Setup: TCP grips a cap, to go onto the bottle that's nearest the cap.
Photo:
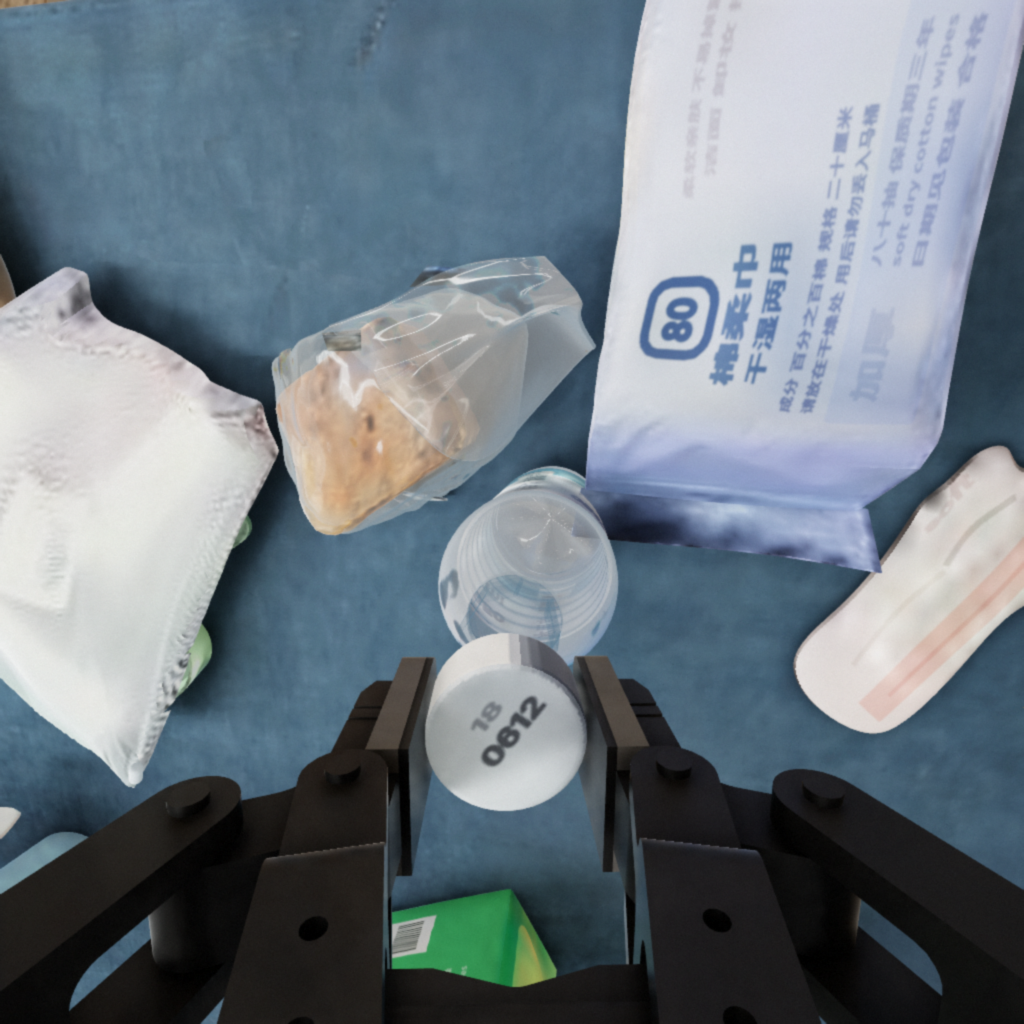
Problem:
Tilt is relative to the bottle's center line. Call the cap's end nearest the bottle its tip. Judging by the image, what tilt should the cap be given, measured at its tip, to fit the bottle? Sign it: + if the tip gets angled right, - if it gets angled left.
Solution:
9°

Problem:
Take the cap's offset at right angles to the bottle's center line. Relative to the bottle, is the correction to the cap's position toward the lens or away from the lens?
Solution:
Toward the lens

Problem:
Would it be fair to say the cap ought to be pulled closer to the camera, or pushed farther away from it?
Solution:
pulled

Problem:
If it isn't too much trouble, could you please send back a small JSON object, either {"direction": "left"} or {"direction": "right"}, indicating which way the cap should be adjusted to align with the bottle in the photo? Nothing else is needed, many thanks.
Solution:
{"direction": "left"}

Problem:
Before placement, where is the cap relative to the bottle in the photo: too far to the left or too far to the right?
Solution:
It's too far to the right.

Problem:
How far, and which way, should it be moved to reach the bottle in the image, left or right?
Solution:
3.8 mm left
